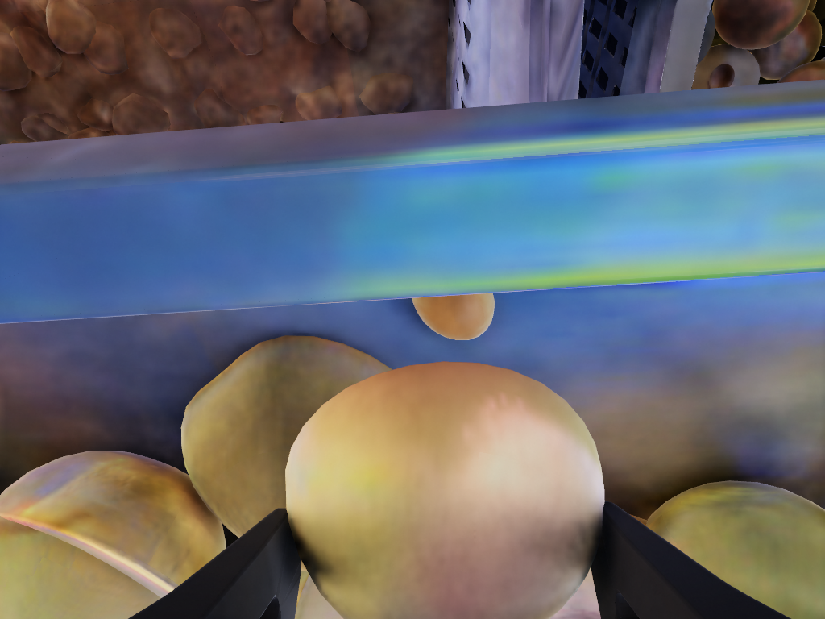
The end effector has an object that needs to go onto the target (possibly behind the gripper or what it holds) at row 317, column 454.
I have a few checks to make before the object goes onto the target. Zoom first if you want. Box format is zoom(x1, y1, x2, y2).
zoom(170, 129, 660, 619)
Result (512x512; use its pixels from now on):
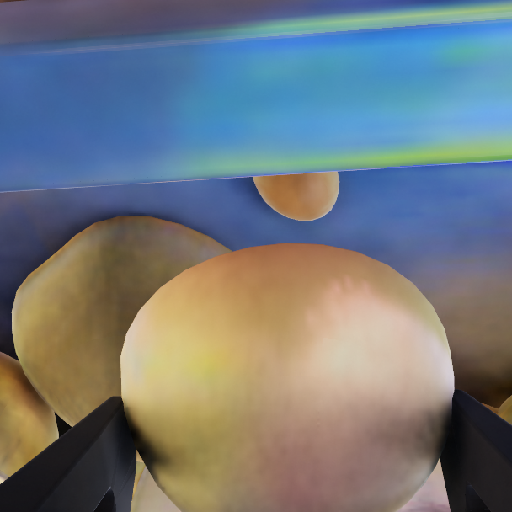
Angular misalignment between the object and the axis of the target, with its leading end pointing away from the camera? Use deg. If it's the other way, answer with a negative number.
5
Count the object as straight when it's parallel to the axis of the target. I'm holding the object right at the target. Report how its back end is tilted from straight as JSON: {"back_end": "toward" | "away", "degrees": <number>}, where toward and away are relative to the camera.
{"back_end": "toward", "degrees": 5}
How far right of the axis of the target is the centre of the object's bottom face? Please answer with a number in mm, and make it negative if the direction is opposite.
-4.3
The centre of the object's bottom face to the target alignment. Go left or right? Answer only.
right
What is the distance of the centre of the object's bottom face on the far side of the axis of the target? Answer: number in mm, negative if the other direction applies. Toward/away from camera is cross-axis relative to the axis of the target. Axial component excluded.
8.1
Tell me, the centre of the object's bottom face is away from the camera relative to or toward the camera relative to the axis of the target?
away
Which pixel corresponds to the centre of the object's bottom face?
(286, 375)
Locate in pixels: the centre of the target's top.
(296, 197)
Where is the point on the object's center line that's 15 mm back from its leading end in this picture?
(290, 450)
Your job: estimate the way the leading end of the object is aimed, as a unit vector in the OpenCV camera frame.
[0.01, -0.51, 0.86]
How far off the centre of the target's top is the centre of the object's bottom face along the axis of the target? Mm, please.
40.0 mm
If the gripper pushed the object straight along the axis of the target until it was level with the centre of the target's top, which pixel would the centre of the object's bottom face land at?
(279, 228)
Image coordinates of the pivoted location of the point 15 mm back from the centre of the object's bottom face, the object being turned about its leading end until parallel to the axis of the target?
(290, 455)
